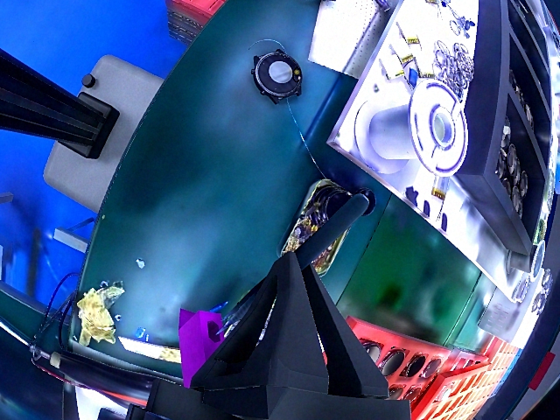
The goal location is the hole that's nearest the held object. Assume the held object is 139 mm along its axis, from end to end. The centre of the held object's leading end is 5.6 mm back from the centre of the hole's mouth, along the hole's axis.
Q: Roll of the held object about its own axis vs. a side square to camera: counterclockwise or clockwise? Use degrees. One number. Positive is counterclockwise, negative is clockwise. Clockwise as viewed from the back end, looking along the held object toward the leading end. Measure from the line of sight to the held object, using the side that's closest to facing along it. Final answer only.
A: 24

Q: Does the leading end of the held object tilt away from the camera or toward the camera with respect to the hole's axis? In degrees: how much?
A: 2 deg away

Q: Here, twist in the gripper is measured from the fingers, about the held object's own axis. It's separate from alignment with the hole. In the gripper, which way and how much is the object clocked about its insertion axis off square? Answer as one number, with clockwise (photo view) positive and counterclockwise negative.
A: 10°

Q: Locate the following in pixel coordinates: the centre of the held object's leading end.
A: (218, 327)

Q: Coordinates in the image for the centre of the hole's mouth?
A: (213, 331)

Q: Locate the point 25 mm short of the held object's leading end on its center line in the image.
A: (235, 314)

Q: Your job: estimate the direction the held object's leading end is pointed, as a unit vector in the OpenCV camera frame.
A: [-0.60, 0.66, 0.45]

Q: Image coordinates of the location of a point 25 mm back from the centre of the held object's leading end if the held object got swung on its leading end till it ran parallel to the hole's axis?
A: (236, 314)

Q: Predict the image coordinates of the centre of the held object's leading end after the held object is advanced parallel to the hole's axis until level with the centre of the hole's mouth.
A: (215, 330)
